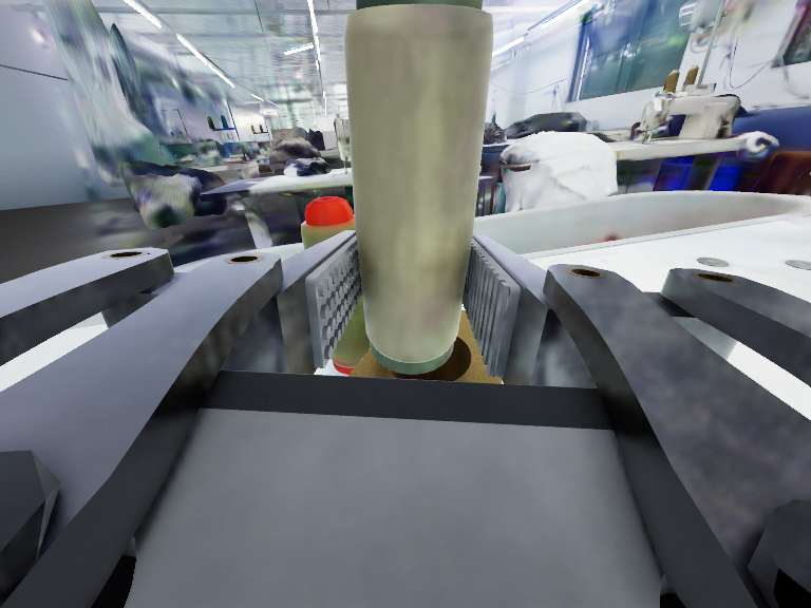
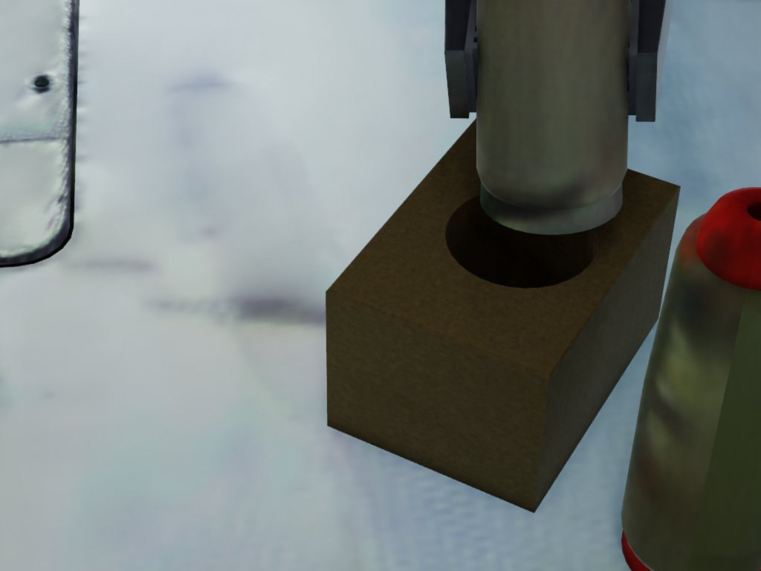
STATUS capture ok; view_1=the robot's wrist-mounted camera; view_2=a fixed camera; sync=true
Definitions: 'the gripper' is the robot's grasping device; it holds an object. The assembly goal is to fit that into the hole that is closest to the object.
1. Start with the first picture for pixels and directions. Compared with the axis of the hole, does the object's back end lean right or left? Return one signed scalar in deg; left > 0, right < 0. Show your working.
Leading end at [411, 339]
50 mm back along its center line: [413, 237]
If it were straight, that would be at [403, 228]
The difference has a component of 10.1 px right
At about 2.89 px/mm, that's 10.1 / 2.89 = 3.5 mm
Its back end leans asin(3.5 / 50) = 4° that way, so its leading end points left
=> -4

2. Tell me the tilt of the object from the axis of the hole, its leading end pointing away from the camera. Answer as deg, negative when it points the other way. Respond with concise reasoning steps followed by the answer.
If it were straight, the object would be seen about 52° from end-on
It's seen about 43° from end-on
Its back end leans 52 - 43 = 9° closer to the camera, so its leading end points farther from the camera
=> 9

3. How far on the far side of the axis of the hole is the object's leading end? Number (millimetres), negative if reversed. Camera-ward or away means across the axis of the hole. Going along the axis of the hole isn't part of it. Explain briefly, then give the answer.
The first picture: leading end at [411, 339], hole at [427, 354]
The second picture: leading end at [551, 198], hole at [521, 236]
Let g be the gap along the axis, d the offset away from the first picture's camera, and s the offset to the right in the first picture
s ≈ -6.9 mm
In the first picture it looks 6.6 mm out along the axis: 0.76 g + 0.65 d + 0.02 s = 6.6
In the second picture it looks 10.7 mm out along the axis: 0.76 g - 0.65 d - 0.02 s = 10.7
Solving: g = 11.4 mm, d = -2.9 mm
=> -2.9
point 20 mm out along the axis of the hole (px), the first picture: [426, 319]
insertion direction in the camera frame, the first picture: [0.07, 0.86, 0.51]
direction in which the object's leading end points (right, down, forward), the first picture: [0.00, 0.76, 0.65]
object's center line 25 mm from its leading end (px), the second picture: [552, 113]
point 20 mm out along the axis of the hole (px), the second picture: [526, 178]
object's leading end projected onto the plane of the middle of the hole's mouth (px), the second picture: [547, 231]
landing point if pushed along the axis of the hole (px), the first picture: [413, 359]
